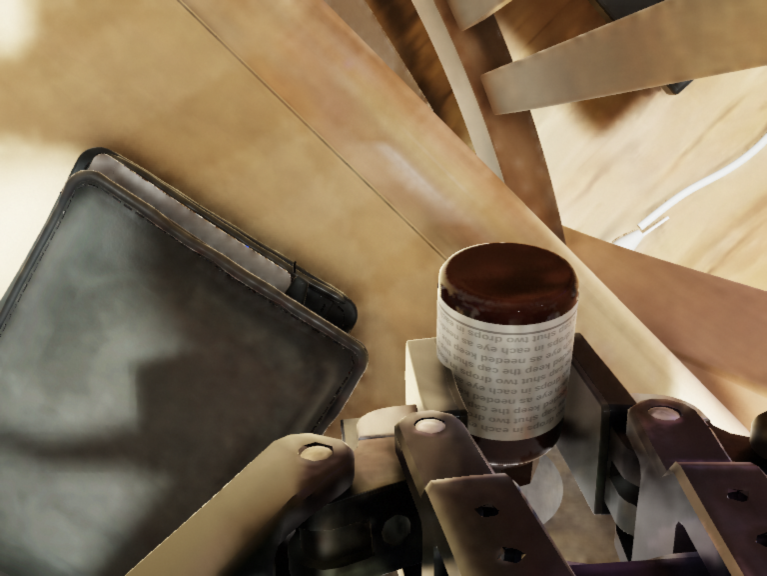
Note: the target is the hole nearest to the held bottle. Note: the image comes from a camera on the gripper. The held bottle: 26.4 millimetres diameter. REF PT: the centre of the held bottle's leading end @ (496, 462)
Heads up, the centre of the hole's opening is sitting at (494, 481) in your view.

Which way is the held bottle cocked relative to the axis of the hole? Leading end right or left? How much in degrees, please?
0°
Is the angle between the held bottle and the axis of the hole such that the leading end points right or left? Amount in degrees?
0°
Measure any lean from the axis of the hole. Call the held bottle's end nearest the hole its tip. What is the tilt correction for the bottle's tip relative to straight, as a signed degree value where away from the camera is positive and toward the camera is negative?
+3°
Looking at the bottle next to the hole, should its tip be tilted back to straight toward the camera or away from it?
Its tip should be tilted back away from the camera.
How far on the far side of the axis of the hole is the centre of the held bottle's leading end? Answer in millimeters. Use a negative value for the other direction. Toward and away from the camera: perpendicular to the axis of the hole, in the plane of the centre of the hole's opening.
+3.3
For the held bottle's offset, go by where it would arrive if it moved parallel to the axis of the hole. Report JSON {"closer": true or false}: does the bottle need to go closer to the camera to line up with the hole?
{"closer": true}
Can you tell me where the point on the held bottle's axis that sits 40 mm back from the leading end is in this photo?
(506, 302)
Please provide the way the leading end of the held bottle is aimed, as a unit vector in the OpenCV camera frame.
[0.02, 0.87, 0.50]
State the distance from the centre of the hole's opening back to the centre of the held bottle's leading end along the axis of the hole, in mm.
2.5 mm
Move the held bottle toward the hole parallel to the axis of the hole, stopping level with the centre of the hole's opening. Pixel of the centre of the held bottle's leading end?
(495, 470)
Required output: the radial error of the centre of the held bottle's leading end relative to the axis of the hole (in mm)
3.3 mm
